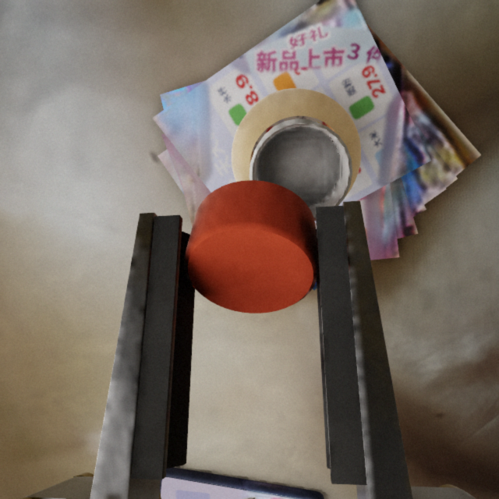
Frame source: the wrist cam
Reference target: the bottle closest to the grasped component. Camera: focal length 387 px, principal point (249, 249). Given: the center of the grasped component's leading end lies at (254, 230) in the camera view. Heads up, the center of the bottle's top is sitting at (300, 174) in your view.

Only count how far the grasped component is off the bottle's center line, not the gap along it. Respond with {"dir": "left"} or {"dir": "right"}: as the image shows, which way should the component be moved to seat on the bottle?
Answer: {"dir": "right"}
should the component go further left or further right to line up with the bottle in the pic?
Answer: further right
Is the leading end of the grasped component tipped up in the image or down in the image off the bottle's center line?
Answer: up
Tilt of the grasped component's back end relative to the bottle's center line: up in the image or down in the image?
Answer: down
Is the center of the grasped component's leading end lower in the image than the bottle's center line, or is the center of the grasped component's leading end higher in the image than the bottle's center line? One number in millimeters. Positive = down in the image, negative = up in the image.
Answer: 16.3
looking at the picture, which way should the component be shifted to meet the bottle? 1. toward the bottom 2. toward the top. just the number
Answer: 2
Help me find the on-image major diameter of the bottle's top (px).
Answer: 105
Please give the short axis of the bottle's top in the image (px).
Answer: 101
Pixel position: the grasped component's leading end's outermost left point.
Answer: (195, 228)
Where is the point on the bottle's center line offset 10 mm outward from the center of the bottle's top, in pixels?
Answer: (302, 179)
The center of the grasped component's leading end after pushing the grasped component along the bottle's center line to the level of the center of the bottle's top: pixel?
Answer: (256, 218)
